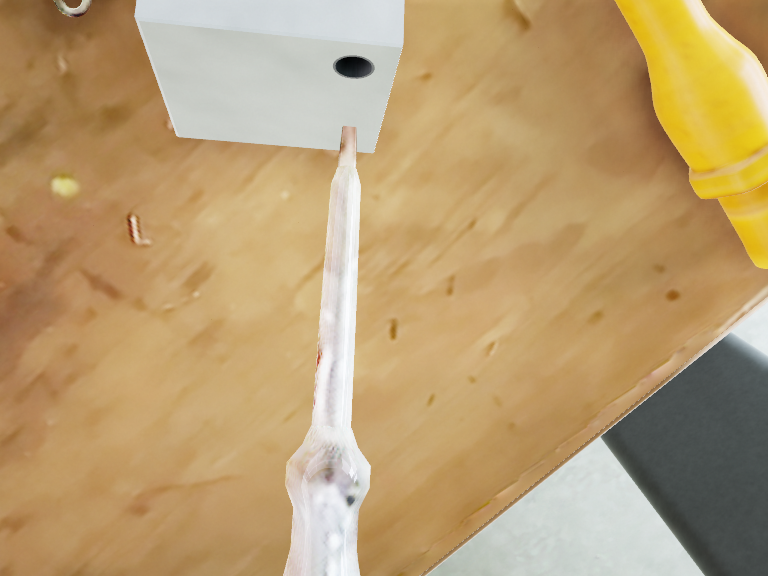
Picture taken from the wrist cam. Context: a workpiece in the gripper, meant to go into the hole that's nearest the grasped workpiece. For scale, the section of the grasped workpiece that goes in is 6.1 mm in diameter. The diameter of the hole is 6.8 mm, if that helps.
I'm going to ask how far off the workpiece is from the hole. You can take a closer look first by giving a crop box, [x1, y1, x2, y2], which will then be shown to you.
[160, 0, 450, 290]
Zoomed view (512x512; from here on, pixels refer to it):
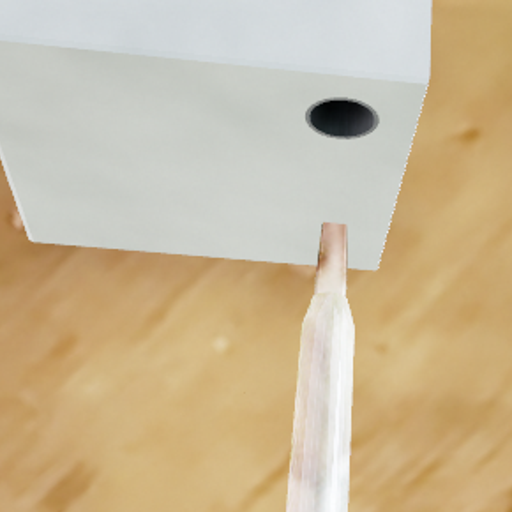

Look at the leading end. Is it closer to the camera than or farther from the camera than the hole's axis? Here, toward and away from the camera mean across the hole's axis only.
farther

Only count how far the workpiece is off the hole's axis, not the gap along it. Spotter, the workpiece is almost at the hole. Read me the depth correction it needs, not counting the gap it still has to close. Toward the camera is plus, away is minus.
+5.5 mm

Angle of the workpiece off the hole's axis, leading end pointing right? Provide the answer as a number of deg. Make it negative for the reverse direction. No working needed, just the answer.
1

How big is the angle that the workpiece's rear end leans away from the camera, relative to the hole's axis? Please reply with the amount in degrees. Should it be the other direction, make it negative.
0

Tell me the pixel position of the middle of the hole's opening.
[342, 118]

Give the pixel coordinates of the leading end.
[334, 224]

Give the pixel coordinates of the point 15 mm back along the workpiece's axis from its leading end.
[326, 358]

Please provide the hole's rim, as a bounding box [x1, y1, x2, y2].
[309, 100, 374, 136]

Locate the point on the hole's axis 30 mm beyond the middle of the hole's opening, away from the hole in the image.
[329, 397]

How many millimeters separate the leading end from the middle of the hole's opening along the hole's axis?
9.0 mm

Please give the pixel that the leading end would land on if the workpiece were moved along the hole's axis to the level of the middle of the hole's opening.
[338, 147]

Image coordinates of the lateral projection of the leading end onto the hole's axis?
[338, 198]
